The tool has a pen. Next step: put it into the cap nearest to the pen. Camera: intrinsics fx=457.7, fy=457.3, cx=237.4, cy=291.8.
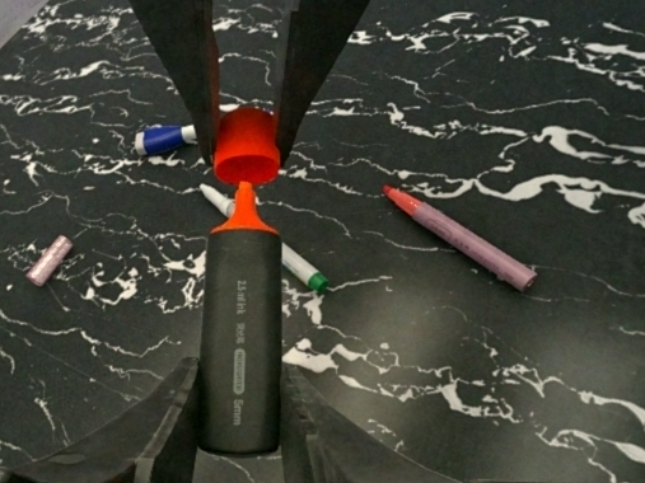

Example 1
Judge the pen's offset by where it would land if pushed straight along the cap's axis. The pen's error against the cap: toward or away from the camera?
Toward
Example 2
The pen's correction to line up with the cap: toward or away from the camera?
Away
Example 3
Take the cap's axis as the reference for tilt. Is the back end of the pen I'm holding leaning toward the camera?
No.
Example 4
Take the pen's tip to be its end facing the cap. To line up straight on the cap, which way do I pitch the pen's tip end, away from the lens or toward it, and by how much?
Away from the lens, 7°
